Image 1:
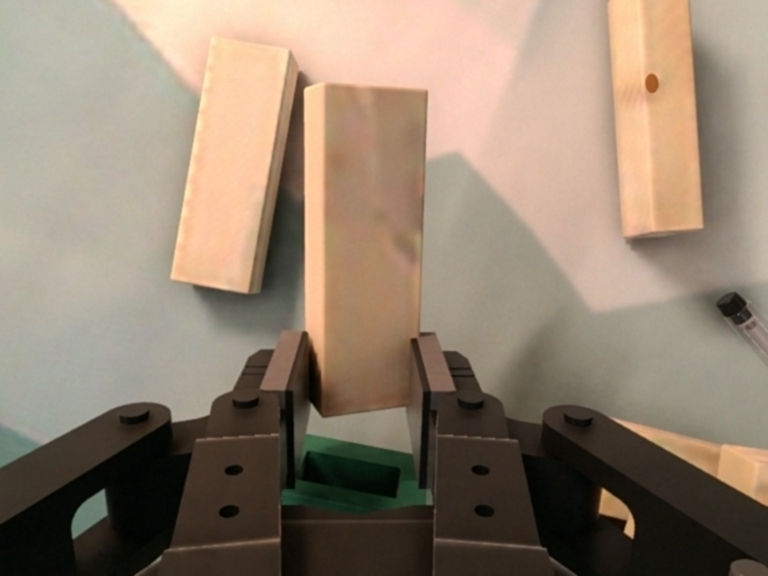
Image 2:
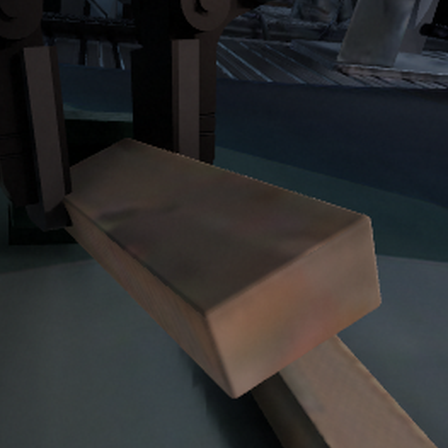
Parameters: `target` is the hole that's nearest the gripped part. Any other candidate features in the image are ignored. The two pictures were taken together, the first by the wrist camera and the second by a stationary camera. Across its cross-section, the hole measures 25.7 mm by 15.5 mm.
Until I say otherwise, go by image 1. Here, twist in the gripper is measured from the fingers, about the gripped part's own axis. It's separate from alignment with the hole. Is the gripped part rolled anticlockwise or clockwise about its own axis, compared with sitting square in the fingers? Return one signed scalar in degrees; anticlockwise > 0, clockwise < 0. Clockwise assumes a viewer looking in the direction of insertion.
20
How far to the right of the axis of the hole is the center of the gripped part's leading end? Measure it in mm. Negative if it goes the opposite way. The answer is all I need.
0
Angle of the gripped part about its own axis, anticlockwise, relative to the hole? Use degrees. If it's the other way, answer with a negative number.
27
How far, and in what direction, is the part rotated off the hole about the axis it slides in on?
27 degrees counterclockwise
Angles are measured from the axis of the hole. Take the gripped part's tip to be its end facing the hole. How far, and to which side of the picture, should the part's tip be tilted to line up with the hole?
8° to the left
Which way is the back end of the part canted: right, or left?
It's canted left.
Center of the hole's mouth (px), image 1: (350, 473)
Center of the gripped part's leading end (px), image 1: (361, 401)
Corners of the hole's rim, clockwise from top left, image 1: (307, 450), (401, 468), (397, 499), (295, 479)
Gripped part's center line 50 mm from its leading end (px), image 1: (363, 200)
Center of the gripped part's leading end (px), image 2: (95, 184)
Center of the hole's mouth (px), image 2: (80, 170)
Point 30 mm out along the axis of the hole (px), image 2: (102, 193)
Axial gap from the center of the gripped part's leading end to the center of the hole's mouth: 20 mm
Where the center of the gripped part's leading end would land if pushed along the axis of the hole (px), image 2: (82, 169)
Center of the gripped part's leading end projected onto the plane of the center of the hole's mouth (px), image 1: (348, 473)
